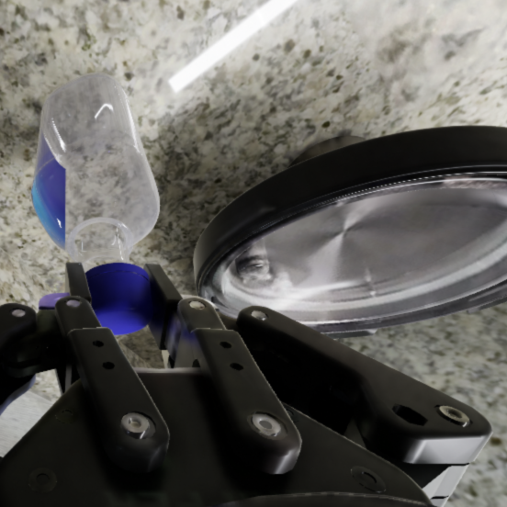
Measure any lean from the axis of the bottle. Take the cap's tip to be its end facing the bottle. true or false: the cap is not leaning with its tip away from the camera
true
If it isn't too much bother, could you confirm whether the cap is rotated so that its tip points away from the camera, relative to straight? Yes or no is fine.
No
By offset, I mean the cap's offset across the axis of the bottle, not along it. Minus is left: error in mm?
4 mm
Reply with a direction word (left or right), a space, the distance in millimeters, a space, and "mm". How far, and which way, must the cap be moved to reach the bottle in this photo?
left 4 mm
